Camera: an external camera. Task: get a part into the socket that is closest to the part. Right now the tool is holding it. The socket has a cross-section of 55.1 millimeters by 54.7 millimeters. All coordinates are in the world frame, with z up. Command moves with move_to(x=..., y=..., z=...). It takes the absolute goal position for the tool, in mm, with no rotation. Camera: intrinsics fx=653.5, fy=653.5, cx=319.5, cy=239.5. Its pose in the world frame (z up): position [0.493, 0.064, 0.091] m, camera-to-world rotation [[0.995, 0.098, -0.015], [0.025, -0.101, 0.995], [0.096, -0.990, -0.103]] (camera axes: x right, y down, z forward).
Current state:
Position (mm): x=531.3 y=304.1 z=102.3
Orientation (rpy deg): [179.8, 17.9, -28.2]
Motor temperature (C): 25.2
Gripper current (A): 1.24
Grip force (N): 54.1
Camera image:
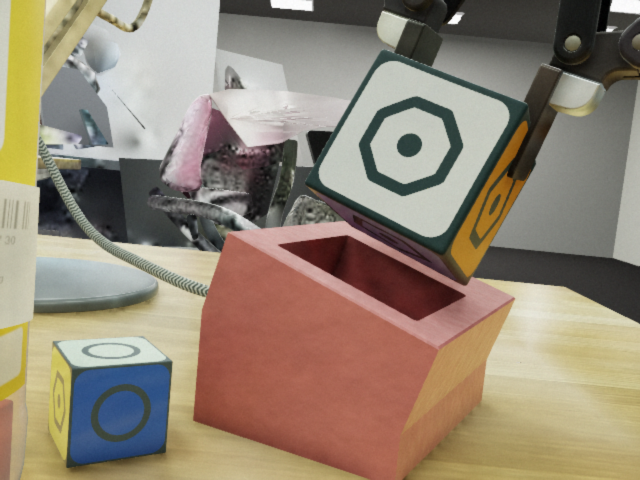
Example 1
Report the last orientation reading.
[179.8, 17.9, -28.2]
